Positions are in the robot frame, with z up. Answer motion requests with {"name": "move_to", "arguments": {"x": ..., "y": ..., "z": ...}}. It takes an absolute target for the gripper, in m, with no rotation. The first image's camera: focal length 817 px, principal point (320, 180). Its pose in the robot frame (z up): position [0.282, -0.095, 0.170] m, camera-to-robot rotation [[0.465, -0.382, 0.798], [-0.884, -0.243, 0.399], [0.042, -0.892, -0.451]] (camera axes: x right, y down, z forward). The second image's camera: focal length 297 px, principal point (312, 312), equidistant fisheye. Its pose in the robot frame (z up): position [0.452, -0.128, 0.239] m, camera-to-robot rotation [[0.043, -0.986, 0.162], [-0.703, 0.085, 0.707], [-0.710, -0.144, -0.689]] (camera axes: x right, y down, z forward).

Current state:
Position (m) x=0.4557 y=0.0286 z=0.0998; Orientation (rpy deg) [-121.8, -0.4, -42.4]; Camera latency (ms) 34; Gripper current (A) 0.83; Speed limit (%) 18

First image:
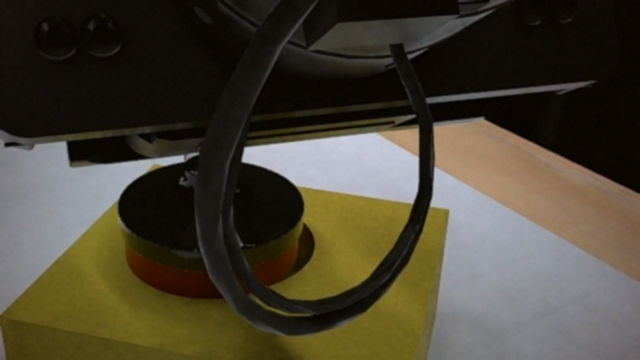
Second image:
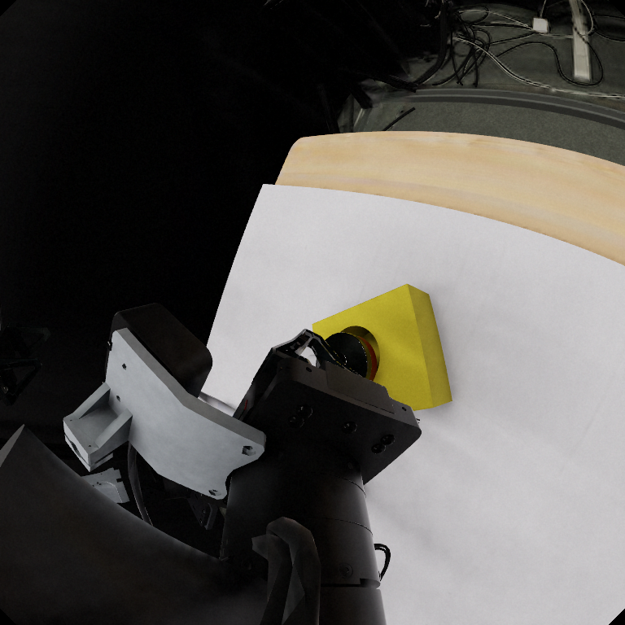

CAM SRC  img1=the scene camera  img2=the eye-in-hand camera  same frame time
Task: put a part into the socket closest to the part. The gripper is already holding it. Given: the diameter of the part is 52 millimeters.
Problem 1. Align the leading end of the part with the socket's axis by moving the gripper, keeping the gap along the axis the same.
{"name": "move_to", "arguments": {"x": 0.4622, "y": 0.0282, "z": 0.0998}}
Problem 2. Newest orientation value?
[-121.8, -0.4, -42.4]
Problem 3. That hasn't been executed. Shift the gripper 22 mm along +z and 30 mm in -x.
{"name": "move_to", "arguments": {"x": 0.4257, "y": 0.0286, "z": 0.1218}}
